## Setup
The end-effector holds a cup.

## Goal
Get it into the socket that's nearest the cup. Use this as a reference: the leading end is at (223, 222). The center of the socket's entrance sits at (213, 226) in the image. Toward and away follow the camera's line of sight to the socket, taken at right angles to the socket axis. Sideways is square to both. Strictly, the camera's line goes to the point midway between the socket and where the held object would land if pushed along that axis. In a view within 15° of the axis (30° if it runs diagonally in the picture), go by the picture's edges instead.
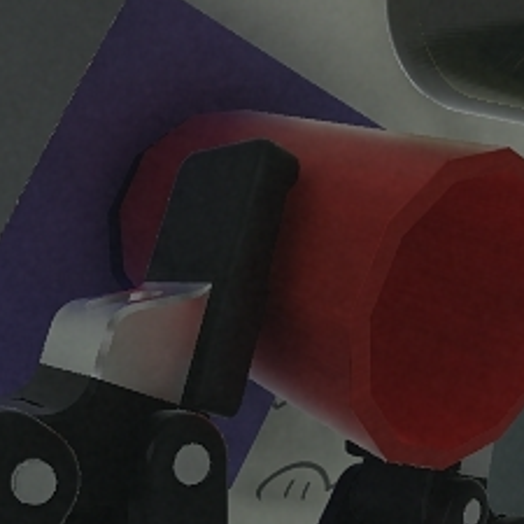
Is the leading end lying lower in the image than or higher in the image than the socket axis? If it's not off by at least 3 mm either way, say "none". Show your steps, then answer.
Leading end at (223, 222), socket at (213, 226)
Gap along the axis ≈ 3.7 mm
Pushed straight in, it lands at (215, 217)
Its miss has a component of 8.7 px up in the image
Scale that way ≈ 4.92 px/mm
Offset = 8.7 / 4.92 = 1.8 mm
Answer: none
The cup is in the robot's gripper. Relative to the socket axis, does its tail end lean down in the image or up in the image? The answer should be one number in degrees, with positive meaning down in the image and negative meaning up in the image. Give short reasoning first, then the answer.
Leading end at (223, 222)
50 mm back along its center line: (397, 287)
If it were straight, that would be at (390, 313)
The difference has a component of 26.1 px up in the image
At about 6.76 px/mm, that's 26.1 / 6.76 = 3.9 mm
Its tail end leans asin(3.9 / 50) = 4° that way, so its leading end points down in the image
Answer: -4
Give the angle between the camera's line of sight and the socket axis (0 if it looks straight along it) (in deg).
33°
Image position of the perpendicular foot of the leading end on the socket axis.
(221, 231)
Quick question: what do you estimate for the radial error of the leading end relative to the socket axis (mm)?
1.9 mm
